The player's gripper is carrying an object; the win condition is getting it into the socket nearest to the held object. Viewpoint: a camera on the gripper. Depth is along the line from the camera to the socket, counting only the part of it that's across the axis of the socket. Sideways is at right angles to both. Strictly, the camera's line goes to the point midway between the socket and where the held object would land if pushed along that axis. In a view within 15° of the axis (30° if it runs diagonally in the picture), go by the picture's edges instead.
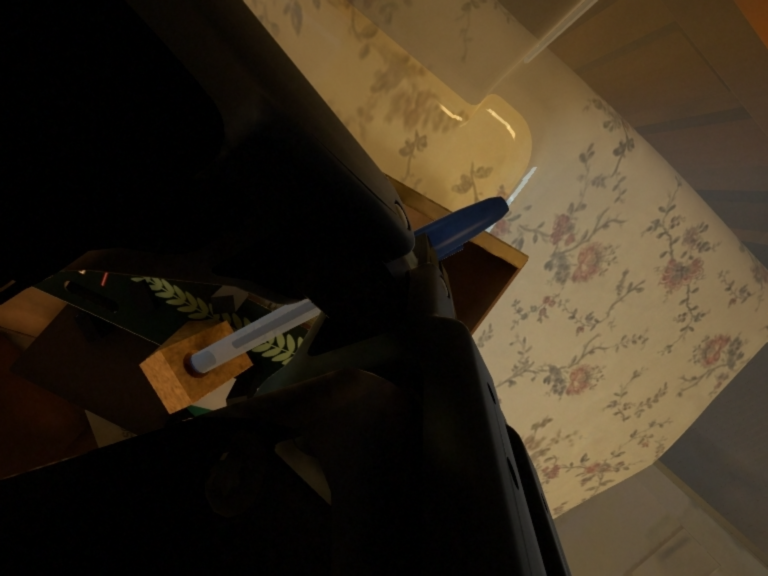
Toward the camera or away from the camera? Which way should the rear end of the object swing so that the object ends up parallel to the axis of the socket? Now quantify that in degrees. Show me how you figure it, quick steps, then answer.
Leading end at (196, 364)
50 mm back along its center line: (282, 319)
If it were straight, that would be at (258, 328)
The difference has a component of 28.4 px away from the camera
At about 2.23 px/mm, that's 28.4 / 2.23 = 12.7 mm
Its rear end leans asin(12.7 / 50) = 15° that way, so its leading end points toward the camera
=> 15° toward

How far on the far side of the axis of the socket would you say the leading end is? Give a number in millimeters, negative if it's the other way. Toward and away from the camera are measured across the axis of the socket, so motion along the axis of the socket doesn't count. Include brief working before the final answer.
Leading end at (196, 364), socket at (197, 363)
Gap along the axis ≈ 3.1 mm
Pushed straight in, it lands at (192, 366)
Its miss has a component of 5.2 px toward the camera
Scale that way ≈ 2.41 px/mm
Offset = 5.2 / 2.41 = 2.2 mm
=> -2.2

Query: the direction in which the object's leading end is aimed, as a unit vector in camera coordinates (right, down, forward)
[-0.86, 0.43, 0.27]
